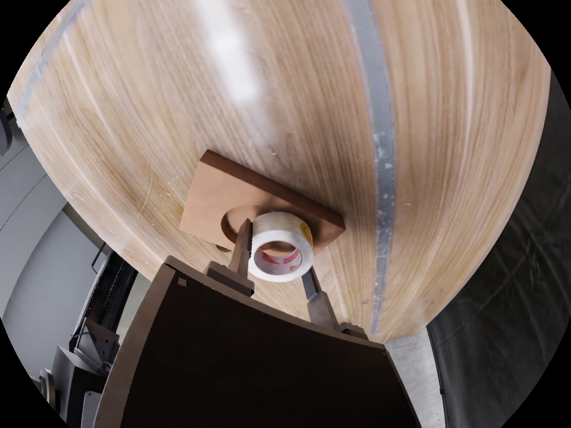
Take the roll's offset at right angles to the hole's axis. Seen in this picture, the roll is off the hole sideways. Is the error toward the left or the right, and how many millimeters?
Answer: Toward the right, 26 mm

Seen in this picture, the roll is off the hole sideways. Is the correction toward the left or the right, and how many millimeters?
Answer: Toward the left, 26 mm

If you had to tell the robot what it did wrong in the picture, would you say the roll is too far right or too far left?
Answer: I'd say it's too far right.

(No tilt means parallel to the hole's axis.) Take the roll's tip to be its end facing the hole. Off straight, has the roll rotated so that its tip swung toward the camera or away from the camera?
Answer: Away from the camera

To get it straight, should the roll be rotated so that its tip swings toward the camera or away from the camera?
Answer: Toward the camera

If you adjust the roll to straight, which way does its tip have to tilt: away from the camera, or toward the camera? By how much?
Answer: Toward the camera, 12 degrees
